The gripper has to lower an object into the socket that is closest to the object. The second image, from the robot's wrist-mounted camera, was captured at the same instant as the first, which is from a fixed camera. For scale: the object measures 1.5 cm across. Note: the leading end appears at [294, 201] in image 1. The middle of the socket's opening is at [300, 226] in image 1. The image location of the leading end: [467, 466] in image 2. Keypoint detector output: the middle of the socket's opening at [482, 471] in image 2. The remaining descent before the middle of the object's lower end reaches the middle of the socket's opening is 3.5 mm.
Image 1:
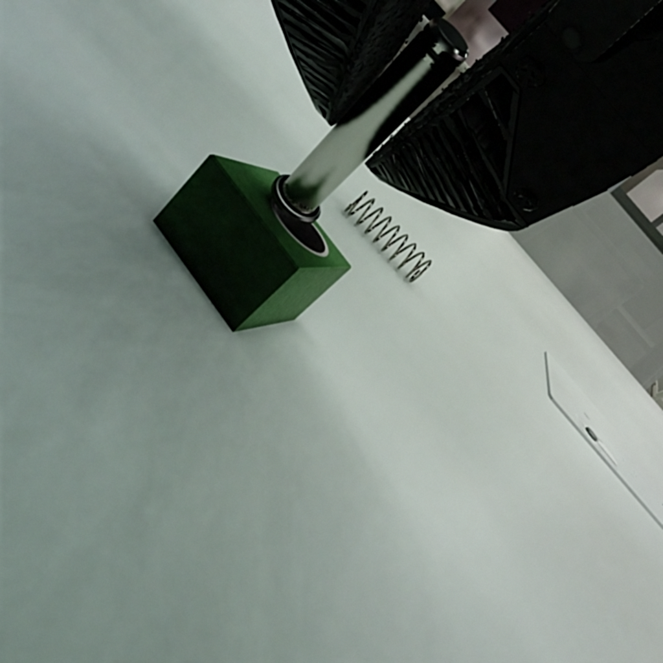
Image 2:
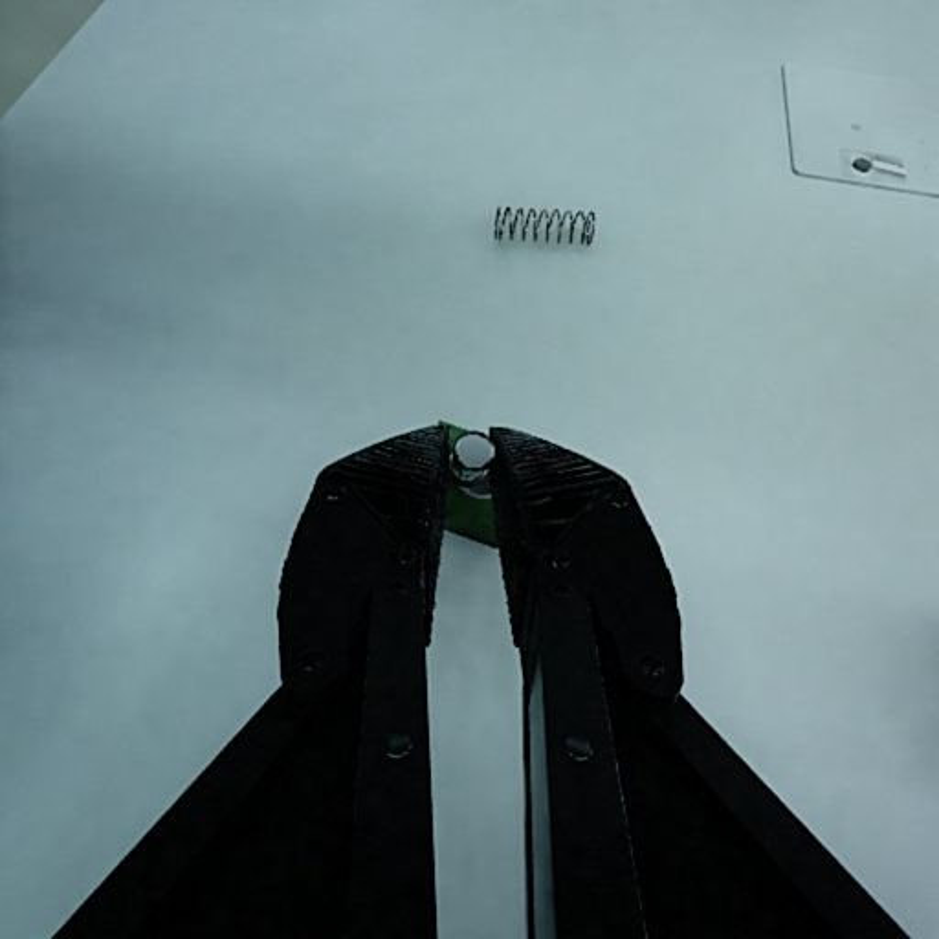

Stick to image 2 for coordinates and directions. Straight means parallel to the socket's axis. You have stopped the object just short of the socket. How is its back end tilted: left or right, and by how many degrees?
Right, 2°

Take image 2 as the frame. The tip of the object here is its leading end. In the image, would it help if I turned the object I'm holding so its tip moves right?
Yes

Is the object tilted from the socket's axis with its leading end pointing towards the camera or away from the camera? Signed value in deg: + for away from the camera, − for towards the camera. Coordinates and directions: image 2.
19

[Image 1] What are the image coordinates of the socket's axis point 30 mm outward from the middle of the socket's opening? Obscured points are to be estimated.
[381, 146]

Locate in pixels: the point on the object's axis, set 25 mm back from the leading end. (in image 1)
[353, 139]

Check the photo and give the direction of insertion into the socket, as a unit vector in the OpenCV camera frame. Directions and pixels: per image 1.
[-0.70, 0.61, 0.38]

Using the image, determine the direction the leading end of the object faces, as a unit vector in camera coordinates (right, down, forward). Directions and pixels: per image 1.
[-0.60, 0.45, 0.66]

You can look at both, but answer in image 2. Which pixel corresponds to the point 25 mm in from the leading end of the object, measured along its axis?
[469, 461]

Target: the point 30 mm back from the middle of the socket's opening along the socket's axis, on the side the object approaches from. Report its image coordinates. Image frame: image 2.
[488, 434]

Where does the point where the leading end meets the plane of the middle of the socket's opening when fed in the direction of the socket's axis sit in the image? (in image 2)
[466, 470]

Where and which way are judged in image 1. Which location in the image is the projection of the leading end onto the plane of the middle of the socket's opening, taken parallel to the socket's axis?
[285, 210]
